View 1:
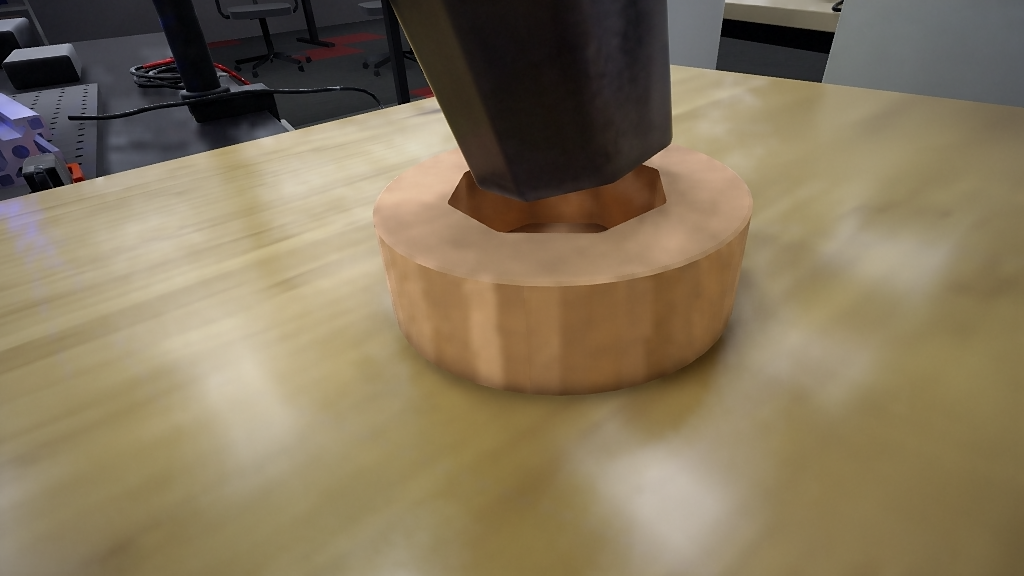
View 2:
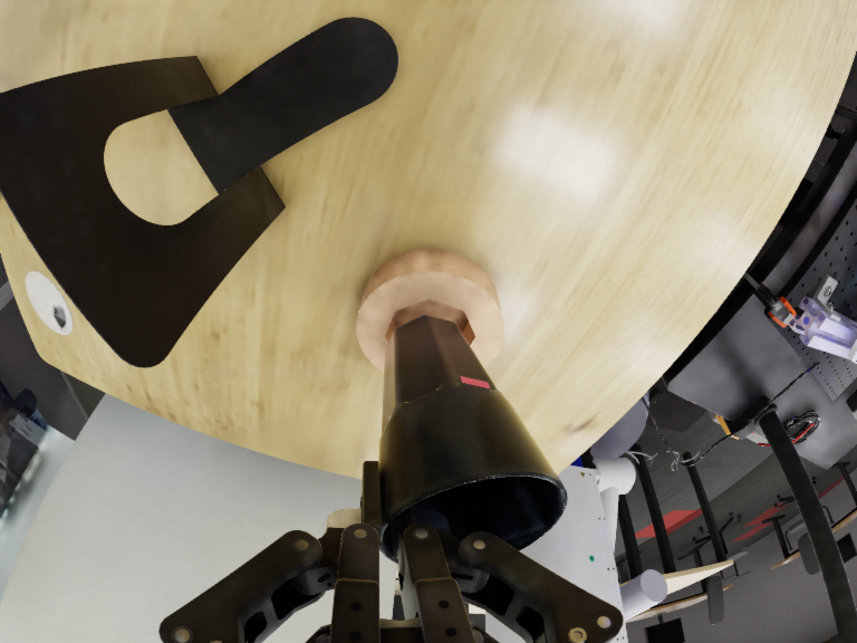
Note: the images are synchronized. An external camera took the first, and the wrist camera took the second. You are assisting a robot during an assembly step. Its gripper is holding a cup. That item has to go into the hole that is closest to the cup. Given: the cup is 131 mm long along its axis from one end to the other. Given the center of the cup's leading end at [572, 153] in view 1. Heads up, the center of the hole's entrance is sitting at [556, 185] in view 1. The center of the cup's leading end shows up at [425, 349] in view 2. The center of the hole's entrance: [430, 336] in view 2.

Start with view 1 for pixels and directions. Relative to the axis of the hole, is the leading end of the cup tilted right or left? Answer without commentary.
Right
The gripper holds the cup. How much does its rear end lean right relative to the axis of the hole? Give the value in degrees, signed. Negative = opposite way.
-13
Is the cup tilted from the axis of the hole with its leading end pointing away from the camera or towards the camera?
Away
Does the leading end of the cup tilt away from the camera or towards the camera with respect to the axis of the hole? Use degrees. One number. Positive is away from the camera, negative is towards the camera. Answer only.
3
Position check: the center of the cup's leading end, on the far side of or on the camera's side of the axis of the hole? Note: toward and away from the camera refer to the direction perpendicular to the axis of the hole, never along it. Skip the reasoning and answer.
Far side
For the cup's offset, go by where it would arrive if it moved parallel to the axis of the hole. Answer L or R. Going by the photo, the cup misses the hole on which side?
R
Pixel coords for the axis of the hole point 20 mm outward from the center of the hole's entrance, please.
[555, 110]
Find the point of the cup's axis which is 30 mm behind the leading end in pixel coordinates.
[542, 35]
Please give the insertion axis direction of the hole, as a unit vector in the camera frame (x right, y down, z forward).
[0.06, 0.84, 0.54]
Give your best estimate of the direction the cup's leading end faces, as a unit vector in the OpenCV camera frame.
[0.29, 0.78, 0.55]
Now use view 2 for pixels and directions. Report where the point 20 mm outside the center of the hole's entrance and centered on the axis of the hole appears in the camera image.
[429, 357]
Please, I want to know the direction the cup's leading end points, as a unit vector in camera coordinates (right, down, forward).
[-0.16, -0.49, 0.86]
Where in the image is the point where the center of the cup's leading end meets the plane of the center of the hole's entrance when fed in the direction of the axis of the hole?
[426, 341]
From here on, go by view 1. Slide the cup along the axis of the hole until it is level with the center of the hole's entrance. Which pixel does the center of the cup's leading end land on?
[572, 181]
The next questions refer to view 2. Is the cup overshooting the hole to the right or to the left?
left
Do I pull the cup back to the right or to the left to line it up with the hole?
right
